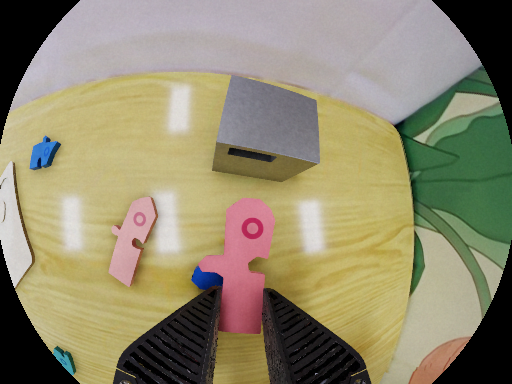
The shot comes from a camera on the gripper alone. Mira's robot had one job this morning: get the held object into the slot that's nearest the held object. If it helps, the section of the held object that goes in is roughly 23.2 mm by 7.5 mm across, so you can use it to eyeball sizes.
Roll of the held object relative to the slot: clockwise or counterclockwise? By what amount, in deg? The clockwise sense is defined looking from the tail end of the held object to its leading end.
11° counterclockwise

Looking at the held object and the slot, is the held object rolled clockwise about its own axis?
no

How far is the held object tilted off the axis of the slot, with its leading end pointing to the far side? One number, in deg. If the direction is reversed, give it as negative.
+8

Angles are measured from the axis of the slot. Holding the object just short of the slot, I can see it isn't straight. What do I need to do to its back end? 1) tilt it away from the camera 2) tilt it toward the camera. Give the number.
1

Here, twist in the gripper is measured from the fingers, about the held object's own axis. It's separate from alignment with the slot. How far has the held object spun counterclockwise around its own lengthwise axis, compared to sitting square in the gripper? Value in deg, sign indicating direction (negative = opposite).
+1

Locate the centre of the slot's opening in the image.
[251, 155]

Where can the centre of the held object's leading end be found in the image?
[251, 199]

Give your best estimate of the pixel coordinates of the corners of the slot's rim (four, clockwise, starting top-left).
[229, 147], [277, 156], [271, 162], [227, 154]

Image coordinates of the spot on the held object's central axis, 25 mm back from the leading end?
[246, 251]

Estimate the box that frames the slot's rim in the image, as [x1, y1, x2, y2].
[227, 147, 277, 162]

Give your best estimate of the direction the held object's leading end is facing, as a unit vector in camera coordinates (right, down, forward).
[0.09, -0.94, 0.32]

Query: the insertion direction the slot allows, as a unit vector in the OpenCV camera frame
[0.09, -0.98, 0.18]

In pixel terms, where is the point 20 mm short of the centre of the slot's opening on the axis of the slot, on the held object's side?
[248, 192]

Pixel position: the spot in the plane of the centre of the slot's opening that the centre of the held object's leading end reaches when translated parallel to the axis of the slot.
[256, 154]
